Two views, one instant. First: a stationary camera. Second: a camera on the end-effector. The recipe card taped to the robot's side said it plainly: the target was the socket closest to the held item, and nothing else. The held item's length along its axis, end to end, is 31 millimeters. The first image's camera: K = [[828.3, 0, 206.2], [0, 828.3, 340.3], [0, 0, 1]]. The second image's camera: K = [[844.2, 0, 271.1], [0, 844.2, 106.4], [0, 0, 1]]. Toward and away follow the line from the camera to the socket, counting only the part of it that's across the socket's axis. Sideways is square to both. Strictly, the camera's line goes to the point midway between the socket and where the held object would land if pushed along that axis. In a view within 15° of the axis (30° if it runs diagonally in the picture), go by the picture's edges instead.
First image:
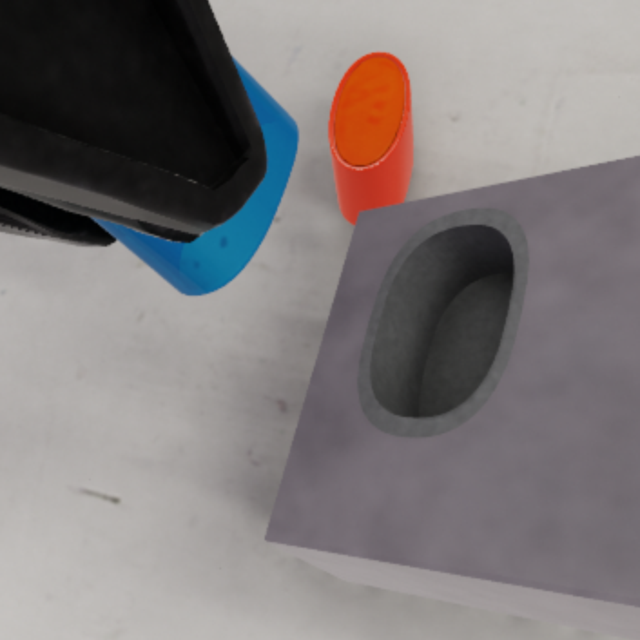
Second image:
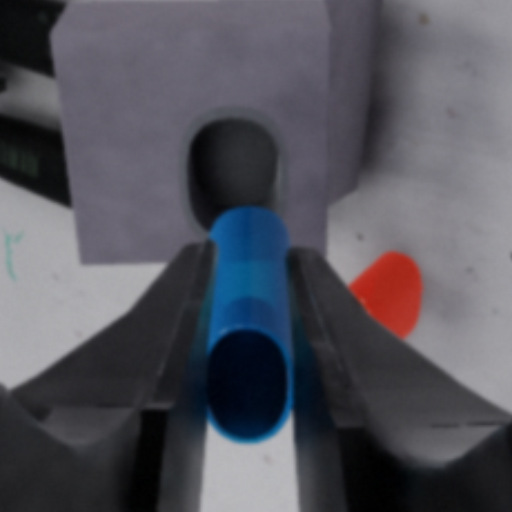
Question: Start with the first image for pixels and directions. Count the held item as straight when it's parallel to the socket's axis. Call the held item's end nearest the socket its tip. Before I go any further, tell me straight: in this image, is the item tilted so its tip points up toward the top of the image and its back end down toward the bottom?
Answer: No
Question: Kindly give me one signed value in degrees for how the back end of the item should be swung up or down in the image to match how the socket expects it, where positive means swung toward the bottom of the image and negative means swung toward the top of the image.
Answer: +2.4°
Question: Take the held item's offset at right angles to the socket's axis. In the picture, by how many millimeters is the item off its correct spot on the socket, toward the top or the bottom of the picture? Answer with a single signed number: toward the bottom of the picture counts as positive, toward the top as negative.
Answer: +6.7 mm
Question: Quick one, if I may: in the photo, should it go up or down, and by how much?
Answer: Up, 6.7 mm
